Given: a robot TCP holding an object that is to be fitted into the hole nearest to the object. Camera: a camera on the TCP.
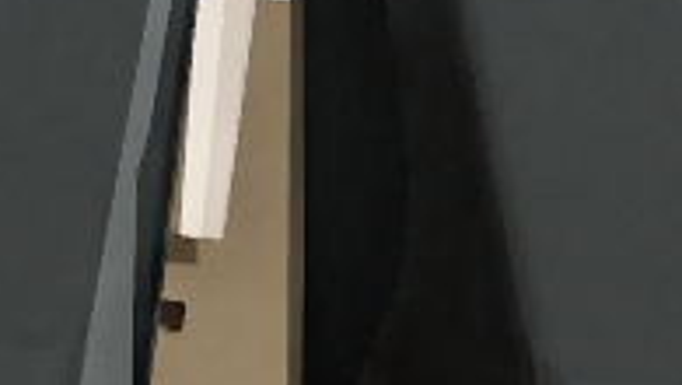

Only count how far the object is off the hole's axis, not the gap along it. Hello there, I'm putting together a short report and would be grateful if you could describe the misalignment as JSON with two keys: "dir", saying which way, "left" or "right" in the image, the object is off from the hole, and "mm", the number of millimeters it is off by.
{"dir": "right", "mm": 4.1}
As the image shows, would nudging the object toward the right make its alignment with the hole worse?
Yes
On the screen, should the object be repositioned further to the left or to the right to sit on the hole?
It should be repositioned further to the left.
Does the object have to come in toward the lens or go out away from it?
in
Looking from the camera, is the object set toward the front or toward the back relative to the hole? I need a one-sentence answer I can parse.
It is set toward the back.
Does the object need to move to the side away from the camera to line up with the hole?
No
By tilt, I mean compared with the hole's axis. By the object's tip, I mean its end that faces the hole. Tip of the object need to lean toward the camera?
No
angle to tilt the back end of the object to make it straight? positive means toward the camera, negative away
+3°
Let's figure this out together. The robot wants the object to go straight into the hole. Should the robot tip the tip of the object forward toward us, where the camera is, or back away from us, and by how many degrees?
Back away from us, 3 degrees.
